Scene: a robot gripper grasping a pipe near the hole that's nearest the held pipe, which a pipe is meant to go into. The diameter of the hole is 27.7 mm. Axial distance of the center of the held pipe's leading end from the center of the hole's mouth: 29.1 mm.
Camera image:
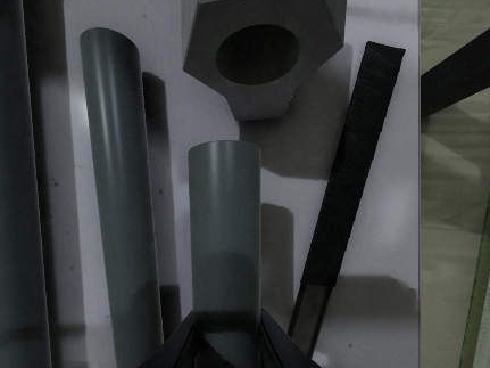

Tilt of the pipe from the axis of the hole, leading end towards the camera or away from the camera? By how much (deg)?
1.3° away
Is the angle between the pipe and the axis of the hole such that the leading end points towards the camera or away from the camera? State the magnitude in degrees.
1.3° away
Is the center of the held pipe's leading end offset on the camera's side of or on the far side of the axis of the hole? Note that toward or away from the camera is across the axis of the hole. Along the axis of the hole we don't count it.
far side
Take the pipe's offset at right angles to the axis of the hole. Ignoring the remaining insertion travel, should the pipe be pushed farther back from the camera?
No.
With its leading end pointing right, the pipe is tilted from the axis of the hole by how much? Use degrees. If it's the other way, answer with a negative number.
-1.5
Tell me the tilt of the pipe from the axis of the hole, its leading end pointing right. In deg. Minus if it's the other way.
-1.5
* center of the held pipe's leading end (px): (224, 153)
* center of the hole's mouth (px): (256, 60)
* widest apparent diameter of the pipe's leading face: 73 px
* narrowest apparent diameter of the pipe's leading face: 23 px
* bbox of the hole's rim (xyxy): [215, 24, 300, 84]
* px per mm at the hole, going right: 3.0
